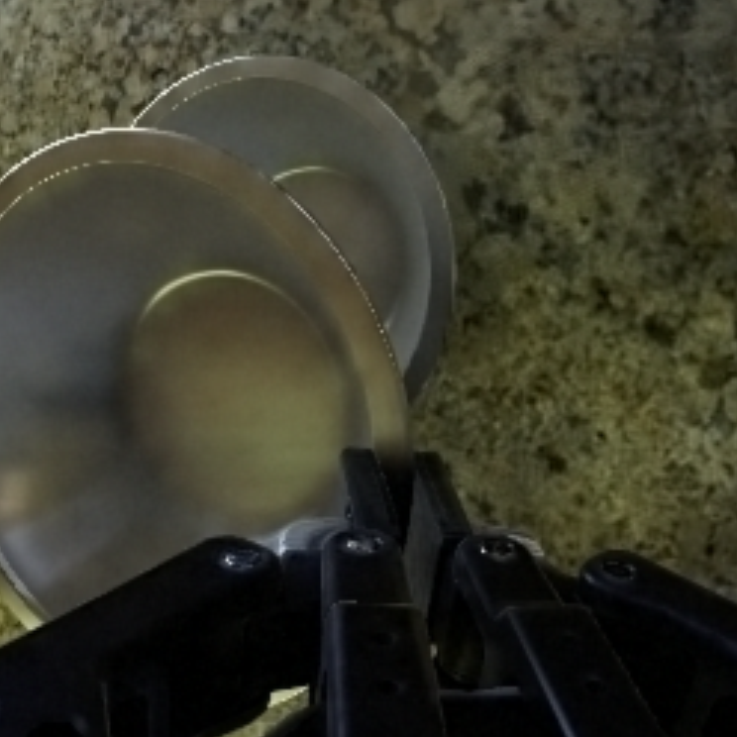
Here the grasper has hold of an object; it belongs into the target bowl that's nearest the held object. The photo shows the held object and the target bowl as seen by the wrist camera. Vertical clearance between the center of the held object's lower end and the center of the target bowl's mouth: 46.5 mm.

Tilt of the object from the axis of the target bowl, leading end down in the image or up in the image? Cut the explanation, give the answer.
Up
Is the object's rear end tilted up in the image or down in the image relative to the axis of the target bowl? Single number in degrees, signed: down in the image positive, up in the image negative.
+1.7
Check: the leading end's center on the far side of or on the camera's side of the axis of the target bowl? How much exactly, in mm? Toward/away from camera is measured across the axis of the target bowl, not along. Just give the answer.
Camera's side, 16 mm
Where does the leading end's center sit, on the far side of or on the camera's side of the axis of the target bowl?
Camera's side
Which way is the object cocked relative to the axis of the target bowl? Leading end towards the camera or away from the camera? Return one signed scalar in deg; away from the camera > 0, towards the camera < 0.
+0.3
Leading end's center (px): [230, 400]
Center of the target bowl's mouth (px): [247, 268]
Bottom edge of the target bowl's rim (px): [283, 457]
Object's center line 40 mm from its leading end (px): [140, 434]
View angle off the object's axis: 34.7 deg
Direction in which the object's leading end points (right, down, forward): [0.50, -0.17, 0.85]
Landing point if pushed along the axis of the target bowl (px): [309, 374]
